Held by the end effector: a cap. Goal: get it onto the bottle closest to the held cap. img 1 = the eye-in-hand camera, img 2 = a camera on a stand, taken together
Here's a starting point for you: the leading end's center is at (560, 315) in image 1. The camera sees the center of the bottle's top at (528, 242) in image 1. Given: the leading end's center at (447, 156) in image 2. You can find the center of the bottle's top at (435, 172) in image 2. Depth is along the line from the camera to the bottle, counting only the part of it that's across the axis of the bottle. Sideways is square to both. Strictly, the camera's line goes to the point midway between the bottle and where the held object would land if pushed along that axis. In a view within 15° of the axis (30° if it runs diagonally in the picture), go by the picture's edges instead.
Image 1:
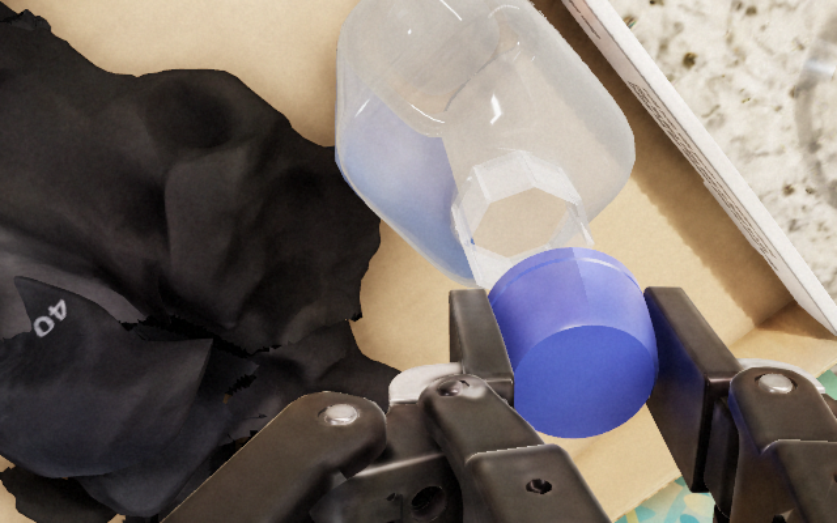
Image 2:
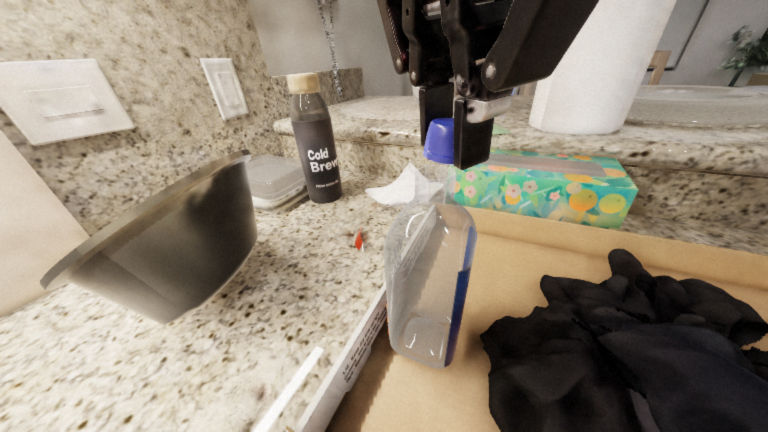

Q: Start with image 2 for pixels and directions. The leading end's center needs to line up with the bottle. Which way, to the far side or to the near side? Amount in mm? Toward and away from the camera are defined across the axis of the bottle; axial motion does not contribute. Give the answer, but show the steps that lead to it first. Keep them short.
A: Image 2: leading end at (447, 156), bottle at (435, 172)
Image 1: leading end at (560, 315), bottle at (528, 242)
Let g be the gap along the axis, d the offset away from image 2's camera, and s the offset to the right in image 2
s ≈ 7.2 mm
In image 2 it looks 9.8 mm out along the axis: 0.92 g + 0.39 d - 0.01 s = 9.8
In image 1 it looks 15.4 mm out along the axis: 0.46 g + 0.77 d + 0.43 s = 15.4
Solving: g = 5.3 mm, d = 12.8 mm
So: 12.8 mm to the near side
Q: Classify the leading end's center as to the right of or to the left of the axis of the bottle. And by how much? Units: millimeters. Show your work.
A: Leading end at (447, 156), bottle at (435, 172)
Gap along the axis ≈ 5.4 mm
Pushed straight on, it lands at (447, 164)
Its miss has a component of 11.5 px right
Scale that way ≈ 1.59 px/mm
Offset = 11.5 / 1.59 = 7.2 mm
So: 7.2 mm right
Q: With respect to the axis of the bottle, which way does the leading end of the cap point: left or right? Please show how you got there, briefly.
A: Leading end at (447, 156)
20 mm back along its center line: (452, 124)
If it were straight, that would be at (450, 124)
The difference has a component of 2.7 px right
At about 1.71 px/mm, that's 2.7 / 1.71 = 1.6 mm
Its back end leans asin(1.6 / 20) = 5° that way, so its leading end points left
So: left
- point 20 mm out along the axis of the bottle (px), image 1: (550, 291)
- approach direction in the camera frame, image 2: [0.06, 0.84, 0.54]
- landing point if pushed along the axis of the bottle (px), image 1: (554, 301)
